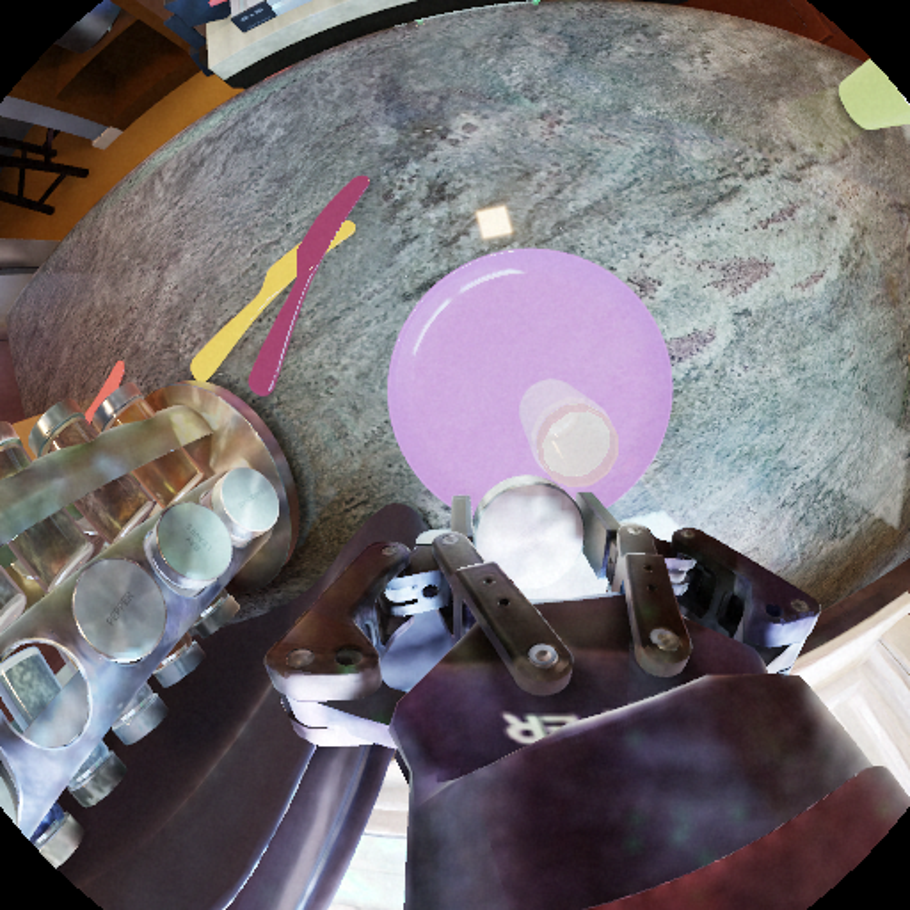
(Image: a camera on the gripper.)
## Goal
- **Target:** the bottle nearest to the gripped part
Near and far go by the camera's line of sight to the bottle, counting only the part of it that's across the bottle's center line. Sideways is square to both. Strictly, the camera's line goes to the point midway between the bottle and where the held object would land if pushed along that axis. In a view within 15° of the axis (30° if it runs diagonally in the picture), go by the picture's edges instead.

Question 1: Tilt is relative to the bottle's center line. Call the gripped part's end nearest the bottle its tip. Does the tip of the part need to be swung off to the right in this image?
Yes.
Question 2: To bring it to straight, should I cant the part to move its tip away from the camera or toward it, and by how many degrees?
Tip toward the camera, 8°
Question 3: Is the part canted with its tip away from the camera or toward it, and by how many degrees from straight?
Tip away from the camera, 8°
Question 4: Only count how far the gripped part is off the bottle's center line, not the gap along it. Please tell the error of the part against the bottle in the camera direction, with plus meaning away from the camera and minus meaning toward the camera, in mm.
+12.3 mm
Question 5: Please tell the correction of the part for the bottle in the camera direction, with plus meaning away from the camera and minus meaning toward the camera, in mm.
-12.3 mm
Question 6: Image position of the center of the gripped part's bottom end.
(525, 527)
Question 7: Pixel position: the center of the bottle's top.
(580, 449)
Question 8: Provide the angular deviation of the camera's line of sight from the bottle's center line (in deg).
22
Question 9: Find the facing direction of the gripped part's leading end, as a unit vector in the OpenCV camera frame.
[0.01, -0.13, 0.99]
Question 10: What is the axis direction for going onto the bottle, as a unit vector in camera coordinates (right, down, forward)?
[0.07, -0.31, 0.95]
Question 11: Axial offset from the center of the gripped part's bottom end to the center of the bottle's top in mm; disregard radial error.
27.0 mm
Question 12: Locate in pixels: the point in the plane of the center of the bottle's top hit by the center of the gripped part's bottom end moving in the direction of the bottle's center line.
(520, 500)
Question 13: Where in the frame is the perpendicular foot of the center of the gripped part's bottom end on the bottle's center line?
(594, 469)
